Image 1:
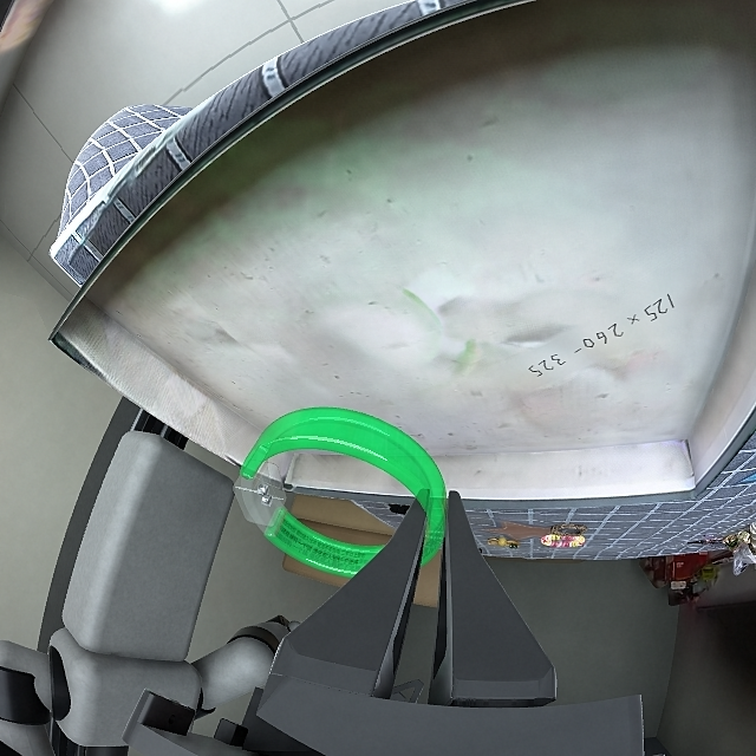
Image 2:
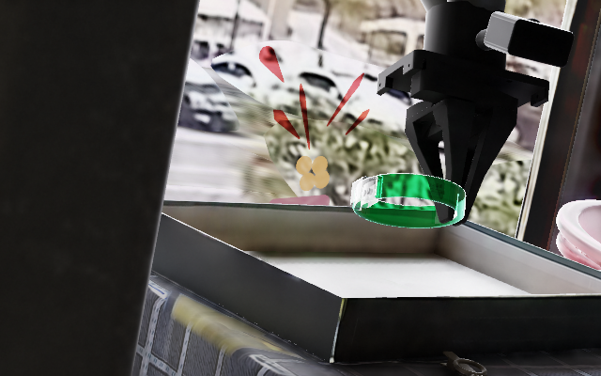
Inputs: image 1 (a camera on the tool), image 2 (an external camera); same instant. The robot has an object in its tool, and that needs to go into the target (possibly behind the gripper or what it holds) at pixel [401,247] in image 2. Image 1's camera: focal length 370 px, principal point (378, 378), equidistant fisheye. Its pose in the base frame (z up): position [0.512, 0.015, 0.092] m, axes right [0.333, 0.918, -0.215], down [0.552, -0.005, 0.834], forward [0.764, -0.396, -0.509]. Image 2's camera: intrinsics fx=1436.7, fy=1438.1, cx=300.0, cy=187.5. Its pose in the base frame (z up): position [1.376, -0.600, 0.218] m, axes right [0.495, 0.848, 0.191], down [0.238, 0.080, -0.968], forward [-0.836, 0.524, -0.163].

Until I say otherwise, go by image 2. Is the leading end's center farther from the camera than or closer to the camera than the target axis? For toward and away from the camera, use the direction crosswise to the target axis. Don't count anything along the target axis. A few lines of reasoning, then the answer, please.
Image 2: leading end at (407, 212), target at (401, 247)
Image 1: leading end at (346, 492), target at (364, 431)
Let g be the gap along the axis, d the offset away from image 2's camera, and s the offset to the right in image 2
s ≈ -0.6 mm
In image 2 it looks 23.3 mm out along the axis: 0.98 g + 0.19 d = 23.3
In image 1 it looks 23.3 mm out along the axis: 0.93 g - 0.37 d + 0.06 s = 23.3
Solving: g = 24.2 mm, d = -2.2 mm
Answer: closer
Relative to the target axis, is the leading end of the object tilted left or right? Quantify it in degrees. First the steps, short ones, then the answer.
Leading end at (407, 212)
10 mm back along its center line: (409, 198)
If it were straight, that would be at (411, 197)
The difference has a component of 1.8 px left
At about 1.53 px/mm, that's 1.8 / 1.53 = 1.2 mm
Its back end leans asin(1.2 / 10) = 7° that way, so its leading end points right
Answer: right, 7°
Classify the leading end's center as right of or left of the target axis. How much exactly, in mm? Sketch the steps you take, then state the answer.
Leading end at (407, 212), target at (401, 247)
Gap along the axis ≈ 24.2 mm
Pushed straight in, it lands at (400, 248)
Its miss has a component of 0.9 px left
Scale that way ≈ 1.53 px/mm
Offset = 0.9 / 1.53 = 0.6 mm
Answer: left, 0.6 mm
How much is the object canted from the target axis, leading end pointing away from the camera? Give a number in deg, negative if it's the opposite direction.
-25
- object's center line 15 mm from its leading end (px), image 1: (335, 525)
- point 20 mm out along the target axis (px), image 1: (352, 481)
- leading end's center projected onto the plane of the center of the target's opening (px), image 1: (361, 433)
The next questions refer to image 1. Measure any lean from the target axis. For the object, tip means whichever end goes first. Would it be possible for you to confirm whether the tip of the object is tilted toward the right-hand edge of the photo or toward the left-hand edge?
It is tilted toward the right-hand edge.
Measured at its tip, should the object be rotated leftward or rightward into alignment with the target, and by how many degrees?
Leftward, 3°
